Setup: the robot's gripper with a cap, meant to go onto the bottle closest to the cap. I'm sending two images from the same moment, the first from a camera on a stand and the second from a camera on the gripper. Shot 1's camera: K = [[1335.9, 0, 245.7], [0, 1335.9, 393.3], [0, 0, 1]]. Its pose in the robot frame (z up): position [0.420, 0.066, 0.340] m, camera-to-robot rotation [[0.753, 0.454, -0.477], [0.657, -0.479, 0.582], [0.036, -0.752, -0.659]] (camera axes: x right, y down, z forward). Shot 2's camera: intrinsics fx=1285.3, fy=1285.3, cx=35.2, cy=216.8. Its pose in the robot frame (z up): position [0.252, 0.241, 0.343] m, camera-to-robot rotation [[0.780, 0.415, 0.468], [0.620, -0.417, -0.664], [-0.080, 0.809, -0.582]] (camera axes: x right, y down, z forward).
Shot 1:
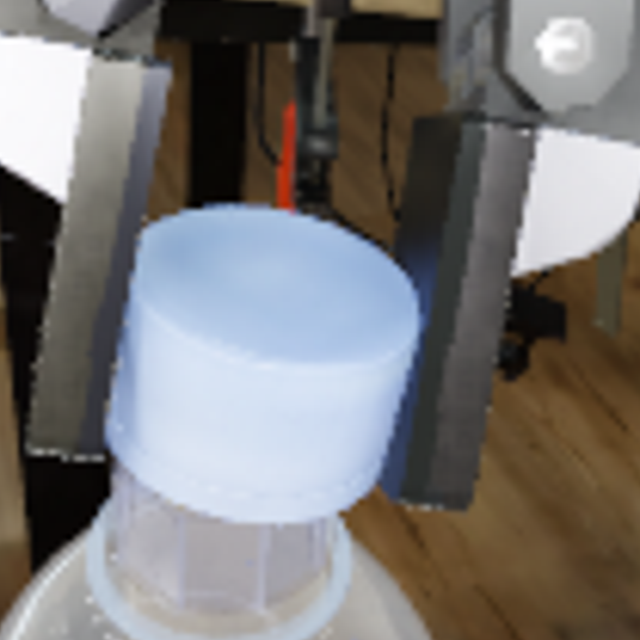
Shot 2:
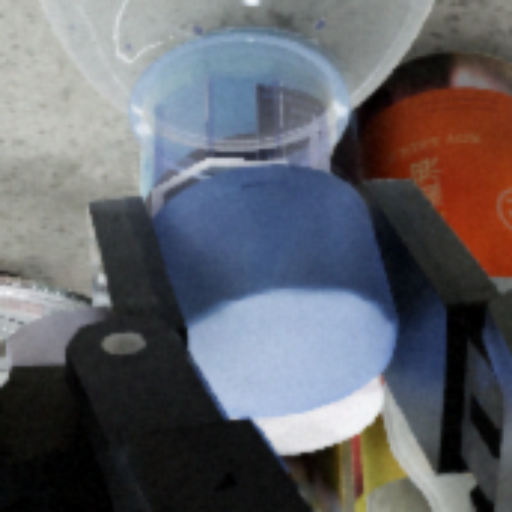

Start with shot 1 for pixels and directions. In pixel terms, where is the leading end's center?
(243, 427)

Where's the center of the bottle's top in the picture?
(223, 443)

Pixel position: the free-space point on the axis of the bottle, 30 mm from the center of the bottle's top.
(231, 207)

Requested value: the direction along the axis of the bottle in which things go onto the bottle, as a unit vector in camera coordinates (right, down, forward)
[-0.04, 0.75, 0.66]

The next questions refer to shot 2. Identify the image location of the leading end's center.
(254, 241)

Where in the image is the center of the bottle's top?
(239, 213)

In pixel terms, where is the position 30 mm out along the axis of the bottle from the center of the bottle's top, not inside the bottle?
(242, 417)

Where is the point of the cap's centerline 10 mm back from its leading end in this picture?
(267, 302)

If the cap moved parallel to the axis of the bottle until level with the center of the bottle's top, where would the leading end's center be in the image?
(254, 219)

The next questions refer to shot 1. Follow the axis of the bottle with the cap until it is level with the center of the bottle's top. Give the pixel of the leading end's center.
(242, 451)

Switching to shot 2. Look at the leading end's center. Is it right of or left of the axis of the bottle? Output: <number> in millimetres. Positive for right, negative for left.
1.9

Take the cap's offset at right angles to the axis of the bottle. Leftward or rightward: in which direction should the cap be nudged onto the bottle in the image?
Leftward

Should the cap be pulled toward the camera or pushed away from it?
pulled

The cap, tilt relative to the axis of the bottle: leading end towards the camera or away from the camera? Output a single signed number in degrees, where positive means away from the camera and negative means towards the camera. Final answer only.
4

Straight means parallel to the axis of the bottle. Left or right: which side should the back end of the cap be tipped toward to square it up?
Left

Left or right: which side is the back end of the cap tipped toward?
Right

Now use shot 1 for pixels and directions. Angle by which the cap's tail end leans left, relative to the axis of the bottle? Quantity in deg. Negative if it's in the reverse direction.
-8

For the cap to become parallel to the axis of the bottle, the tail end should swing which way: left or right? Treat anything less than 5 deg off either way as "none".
left
